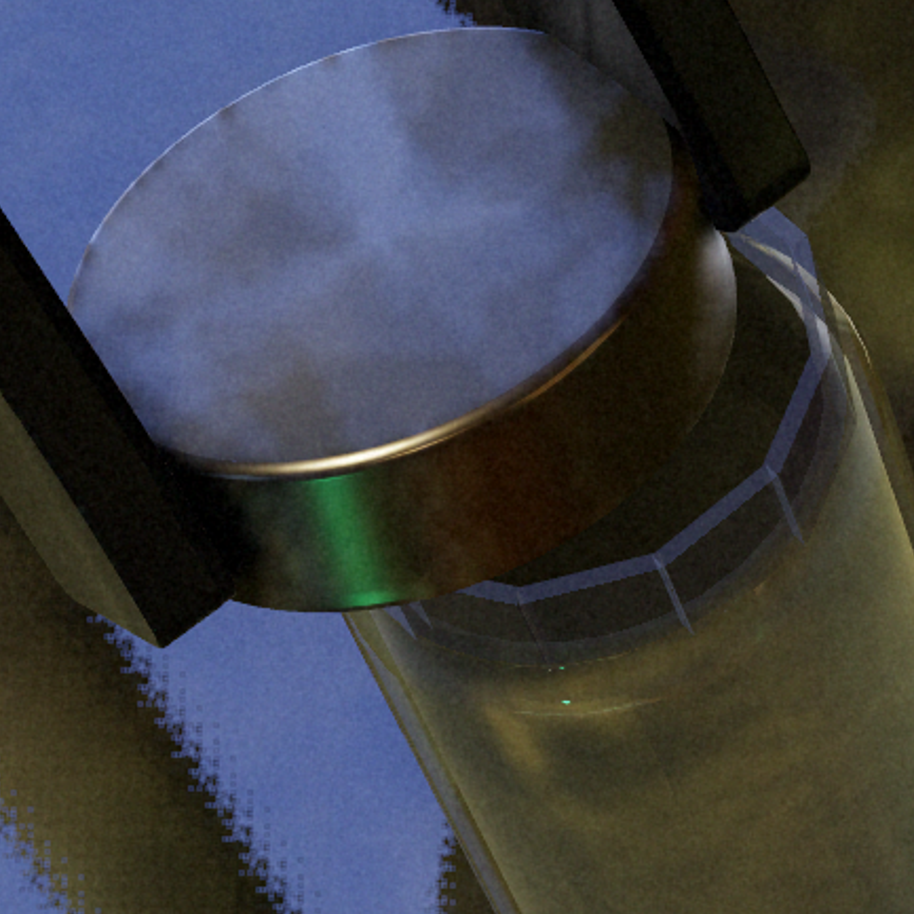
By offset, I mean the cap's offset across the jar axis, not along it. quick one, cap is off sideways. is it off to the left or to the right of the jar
to the left
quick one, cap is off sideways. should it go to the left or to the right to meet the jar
to the right
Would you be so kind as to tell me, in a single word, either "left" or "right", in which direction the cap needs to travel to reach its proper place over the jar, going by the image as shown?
right
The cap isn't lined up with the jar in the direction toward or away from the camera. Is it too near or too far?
Too near
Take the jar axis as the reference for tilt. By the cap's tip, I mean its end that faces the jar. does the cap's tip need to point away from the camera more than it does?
yes
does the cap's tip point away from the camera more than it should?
no
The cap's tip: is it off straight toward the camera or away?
Toward, by 13.3°.
